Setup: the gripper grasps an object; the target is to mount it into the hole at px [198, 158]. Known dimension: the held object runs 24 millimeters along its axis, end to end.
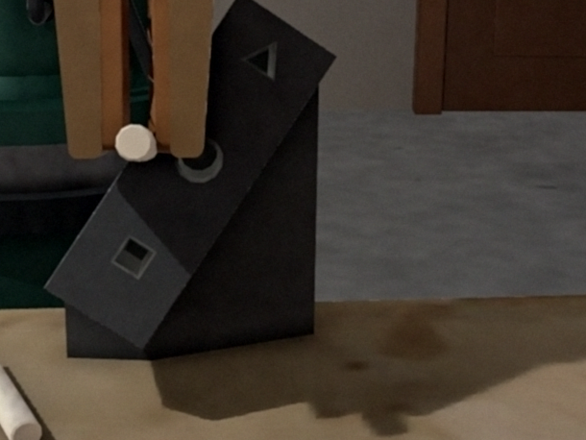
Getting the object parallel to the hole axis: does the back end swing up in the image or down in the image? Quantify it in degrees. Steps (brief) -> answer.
Leading end at (143, 144)
20 mm back along its center line: (135, 143)
If it were straight, that would be at (136, 155)
The difference has a component of 12.0 px up in the image
At about 7.56 px/mm, that's 12.0 / 7.56 = 1.6 mm
Its back end leans asin(1.6 / 20) = 5° that way, so its leading end points down in the image
Final answer: Down, 5°
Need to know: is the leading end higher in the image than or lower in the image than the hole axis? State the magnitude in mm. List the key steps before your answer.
Leading end at (143, 144), hole at (198, 158)
Gap along the axis ≈ 0.7 mm
Pushed straight in, it lands at (143, 144)
Its miss has a component of 14.8 px up in the image
Scale that way ≈ 6.69 px/mm
Offset = 14.8 / 6.69 = 2.2 mm
Final answer: Higher, 2.2 mm
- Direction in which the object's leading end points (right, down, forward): [-0.11, 0.00, 0.99]
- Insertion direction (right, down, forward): [-0.11, -0.08, 0.99]
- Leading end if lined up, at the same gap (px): (198, 159)
